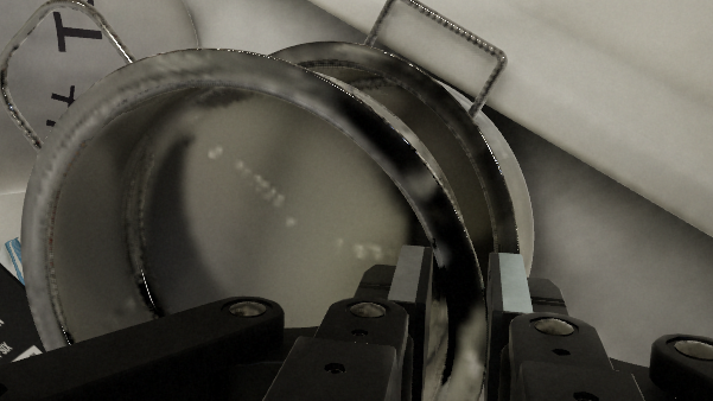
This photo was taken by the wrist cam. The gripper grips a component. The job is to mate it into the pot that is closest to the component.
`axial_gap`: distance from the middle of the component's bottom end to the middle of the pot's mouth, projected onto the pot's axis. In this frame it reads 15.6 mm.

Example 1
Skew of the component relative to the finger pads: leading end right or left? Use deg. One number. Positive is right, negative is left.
8
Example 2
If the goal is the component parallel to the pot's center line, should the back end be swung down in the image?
no
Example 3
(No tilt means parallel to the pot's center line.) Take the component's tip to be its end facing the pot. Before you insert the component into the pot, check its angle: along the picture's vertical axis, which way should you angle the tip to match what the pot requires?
Down
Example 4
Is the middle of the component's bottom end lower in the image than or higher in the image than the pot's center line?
higher
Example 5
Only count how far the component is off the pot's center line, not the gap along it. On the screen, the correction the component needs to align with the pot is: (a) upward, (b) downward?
(b) downward
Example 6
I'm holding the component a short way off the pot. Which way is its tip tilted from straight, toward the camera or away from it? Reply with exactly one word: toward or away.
away
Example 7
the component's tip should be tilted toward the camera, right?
yes
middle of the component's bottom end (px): (286, 246)
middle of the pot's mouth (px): (321, 241)
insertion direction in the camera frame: [0.54, -0.05, 0.84]
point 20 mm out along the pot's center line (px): (275, 255)
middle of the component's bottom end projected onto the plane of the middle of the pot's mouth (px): (321, 236)
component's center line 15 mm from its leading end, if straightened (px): (247, 258)
